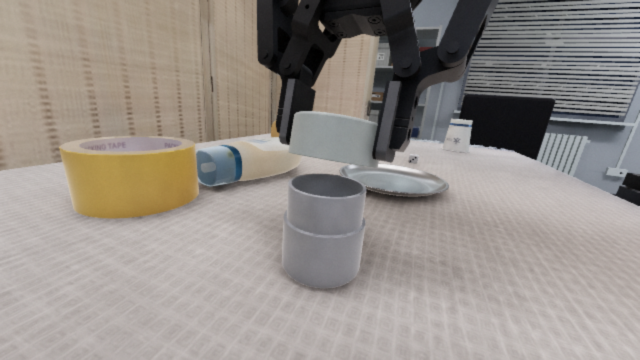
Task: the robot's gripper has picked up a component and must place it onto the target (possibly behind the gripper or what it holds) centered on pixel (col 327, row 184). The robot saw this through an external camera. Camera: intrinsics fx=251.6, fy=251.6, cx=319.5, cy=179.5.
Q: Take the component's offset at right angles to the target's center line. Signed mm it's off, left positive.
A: -2 mm

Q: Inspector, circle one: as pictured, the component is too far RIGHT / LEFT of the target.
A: Right

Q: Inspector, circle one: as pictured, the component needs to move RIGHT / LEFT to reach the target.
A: Left

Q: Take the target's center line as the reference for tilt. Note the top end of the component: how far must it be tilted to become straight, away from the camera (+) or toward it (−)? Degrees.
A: -11°

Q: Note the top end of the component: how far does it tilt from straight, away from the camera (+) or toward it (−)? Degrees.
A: 11°

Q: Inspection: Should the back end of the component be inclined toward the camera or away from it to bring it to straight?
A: The back end should be inclined 11° toward the camera.

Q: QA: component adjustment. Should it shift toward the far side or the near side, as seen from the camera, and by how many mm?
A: Near side, 4 mm

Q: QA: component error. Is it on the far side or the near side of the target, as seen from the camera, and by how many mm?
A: Far side, 4 mm

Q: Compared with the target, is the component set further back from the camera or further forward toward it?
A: Further back

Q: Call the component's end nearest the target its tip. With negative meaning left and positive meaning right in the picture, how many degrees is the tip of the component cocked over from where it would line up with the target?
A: -5°

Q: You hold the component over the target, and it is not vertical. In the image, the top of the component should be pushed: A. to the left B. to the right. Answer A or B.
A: A
